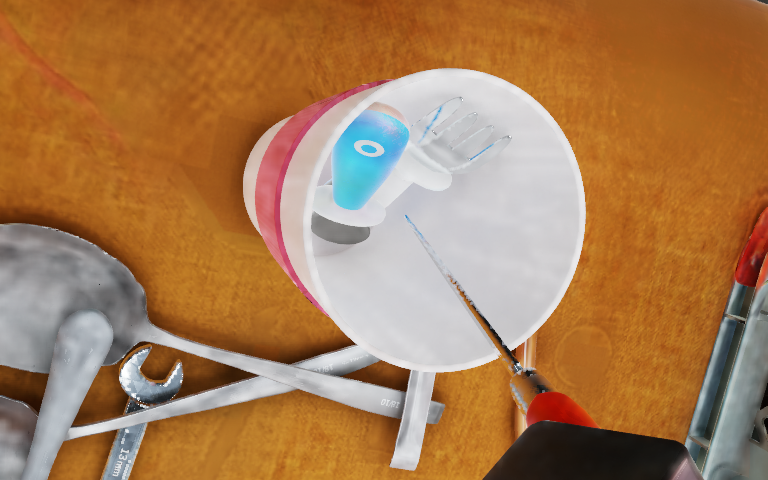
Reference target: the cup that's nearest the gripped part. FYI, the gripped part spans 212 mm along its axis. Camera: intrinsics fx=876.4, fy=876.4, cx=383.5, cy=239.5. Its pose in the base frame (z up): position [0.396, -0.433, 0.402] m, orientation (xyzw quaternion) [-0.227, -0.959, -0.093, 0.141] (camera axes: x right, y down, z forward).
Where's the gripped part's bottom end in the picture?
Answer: [408, 221]

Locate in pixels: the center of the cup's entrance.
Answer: [452, 223]

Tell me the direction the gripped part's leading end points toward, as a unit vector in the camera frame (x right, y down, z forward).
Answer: [-0.14, -0.25, 0.96]

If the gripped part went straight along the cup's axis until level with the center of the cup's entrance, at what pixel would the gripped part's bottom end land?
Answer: [399, 218]

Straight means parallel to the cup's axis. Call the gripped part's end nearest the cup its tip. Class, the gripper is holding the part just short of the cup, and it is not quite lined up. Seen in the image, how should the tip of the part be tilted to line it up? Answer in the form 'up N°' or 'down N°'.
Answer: down 10°

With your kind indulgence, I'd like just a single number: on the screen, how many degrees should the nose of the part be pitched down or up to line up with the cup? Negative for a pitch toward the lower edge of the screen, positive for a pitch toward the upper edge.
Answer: -10°

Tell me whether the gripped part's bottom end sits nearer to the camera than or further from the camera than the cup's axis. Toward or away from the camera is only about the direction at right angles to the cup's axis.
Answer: nearer

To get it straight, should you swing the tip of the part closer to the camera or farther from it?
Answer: closer

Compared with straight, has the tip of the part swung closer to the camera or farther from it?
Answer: farther

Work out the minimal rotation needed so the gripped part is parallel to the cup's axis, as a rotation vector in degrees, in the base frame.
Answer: [3, -12, 0]

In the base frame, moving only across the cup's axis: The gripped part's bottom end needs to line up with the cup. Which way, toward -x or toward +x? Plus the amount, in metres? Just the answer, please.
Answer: -x, 0.0138 m
